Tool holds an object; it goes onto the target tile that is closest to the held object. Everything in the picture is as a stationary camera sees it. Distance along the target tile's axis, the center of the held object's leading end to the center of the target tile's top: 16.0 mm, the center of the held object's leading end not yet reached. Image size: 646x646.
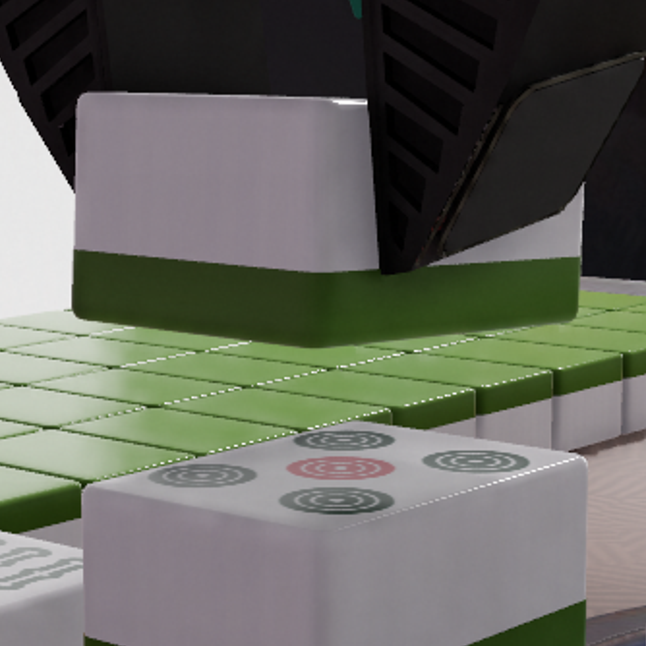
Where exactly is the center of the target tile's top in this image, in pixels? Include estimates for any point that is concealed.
(340, 467)
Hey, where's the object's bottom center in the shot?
(330, 322)
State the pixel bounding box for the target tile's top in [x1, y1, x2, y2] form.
[70, 416, 597, 534]
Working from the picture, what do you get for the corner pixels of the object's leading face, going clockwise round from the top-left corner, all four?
(62, 320), (342, 298), (585, 323), (315, 352)
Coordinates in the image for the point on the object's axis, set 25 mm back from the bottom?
(339, 98)
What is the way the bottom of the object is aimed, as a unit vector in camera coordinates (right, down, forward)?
[-0.03, 0.99, 0.14]
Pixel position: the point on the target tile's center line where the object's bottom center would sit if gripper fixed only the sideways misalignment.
(340, 327)
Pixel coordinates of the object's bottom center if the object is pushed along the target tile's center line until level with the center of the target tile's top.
(331, 460)
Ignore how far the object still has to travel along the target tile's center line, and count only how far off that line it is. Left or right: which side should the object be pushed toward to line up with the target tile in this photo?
right
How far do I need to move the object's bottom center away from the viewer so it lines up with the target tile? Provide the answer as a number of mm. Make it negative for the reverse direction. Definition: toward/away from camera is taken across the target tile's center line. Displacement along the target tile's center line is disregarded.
-3.9
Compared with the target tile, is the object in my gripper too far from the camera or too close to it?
It's too far from the camera.
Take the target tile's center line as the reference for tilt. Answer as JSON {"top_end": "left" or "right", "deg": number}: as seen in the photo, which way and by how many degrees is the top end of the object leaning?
{"top_end": "right", "deg": 2}
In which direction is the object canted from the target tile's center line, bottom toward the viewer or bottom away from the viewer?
Toward
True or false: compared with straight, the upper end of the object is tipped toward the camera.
False
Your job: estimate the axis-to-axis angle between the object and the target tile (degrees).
4 degrees
